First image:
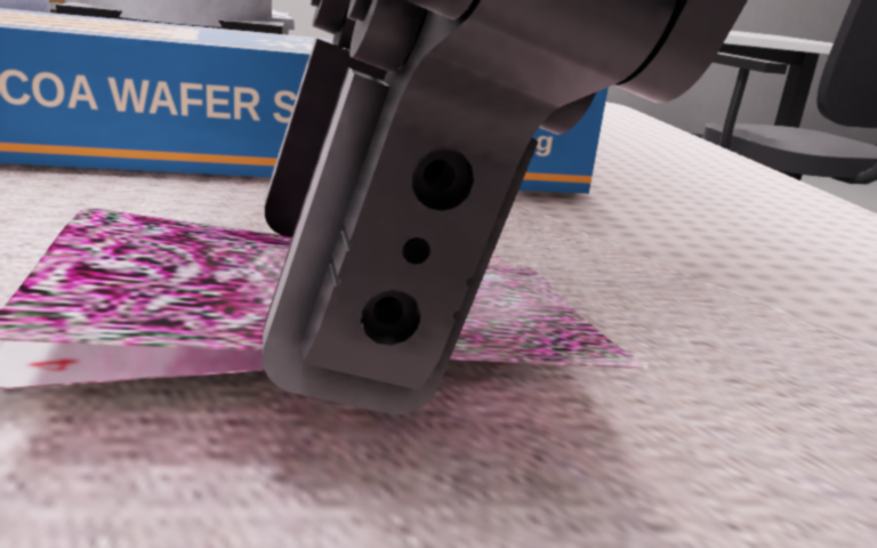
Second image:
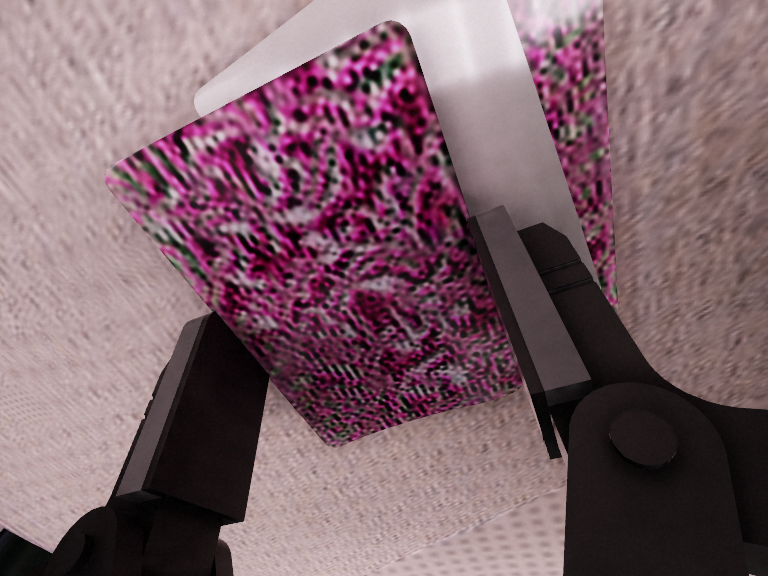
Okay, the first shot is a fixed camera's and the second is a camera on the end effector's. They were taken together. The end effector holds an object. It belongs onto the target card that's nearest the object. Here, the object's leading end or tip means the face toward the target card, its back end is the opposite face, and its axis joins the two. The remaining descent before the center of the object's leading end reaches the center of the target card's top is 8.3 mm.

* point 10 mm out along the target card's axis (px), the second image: (424, 243)
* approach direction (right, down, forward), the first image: [-0.10, 0.93, 0.36]
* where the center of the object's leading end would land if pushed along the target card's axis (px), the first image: (329, 338)
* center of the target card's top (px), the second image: (424, 223)
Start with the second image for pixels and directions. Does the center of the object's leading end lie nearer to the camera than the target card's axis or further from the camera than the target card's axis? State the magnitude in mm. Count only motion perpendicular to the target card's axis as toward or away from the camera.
16.2 mm further
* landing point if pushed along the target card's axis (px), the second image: (361, 280)
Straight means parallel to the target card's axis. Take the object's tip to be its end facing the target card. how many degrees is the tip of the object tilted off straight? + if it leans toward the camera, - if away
+3°
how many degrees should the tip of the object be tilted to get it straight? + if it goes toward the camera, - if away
-3°
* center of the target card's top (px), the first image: (279, 293)
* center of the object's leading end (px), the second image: (356, 299)
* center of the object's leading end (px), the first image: (331, 293)
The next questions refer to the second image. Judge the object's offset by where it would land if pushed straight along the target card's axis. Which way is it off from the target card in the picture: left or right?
Left
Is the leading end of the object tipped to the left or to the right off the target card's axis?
left
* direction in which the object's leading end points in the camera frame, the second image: [-0.02, -0.57, 0.82]
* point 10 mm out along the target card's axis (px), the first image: (280, 244)
